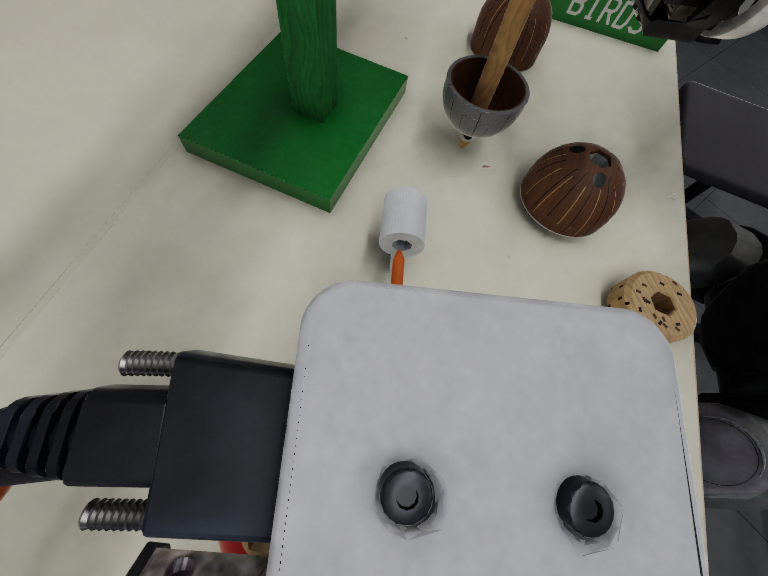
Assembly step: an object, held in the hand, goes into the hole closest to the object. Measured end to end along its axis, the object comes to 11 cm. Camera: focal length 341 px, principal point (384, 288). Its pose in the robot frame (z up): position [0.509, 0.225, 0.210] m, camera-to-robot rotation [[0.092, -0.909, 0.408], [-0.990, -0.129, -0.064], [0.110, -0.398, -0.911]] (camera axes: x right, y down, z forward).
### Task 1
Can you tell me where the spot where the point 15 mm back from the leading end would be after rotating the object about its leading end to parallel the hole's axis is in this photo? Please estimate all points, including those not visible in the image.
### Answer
(397, 274)

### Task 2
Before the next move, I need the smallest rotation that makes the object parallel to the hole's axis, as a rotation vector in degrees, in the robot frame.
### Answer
[0, 0, 0]

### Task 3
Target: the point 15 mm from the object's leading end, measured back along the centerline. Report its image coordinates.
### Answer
(397, 274)

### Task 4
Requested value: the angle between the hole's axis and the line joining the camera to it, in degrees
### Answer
59°

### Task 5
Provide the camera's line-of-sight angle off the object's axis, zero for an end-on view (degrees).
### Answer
60°

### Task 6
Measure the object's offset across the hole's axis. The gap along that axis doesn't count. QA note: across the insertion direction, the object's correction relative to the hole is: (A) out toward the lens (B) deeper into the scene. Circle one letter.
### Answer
B

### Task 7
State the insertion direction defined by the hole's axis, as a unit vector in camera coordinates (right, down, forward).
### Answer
[0.09, -0.91, 0.41]

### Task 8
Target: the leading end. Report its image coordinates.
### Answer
(399, 251)

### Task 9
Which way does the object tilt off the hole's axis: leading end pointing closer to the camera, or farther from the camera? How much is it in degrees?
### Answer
0°

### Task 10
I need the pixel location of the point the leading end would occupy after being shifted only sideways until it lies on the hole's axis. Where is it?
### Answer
(400, 257)

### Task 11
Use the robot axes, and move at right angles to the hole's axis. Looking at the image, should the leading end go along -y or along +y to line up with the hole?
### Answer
-y

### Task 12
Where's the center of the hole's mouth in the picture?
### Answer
(401, 245)

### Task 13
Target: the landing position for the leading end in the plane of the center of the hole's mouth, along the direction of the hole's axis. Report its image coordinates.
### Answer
(400, 239)

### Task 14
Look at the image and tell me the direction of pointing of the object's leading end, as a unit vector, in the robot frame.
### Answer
[1.00, 0.00, 0.01]

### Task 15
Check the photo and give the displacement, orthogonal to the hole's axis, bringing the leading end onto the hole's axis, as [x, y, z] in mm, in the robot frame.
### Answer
[0.0, -1.9, -6.7]

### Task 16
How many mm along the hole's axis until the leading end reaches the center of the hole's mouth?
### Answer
8 mm

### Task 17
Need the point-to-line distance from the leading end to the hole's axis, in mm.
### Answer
7 mm
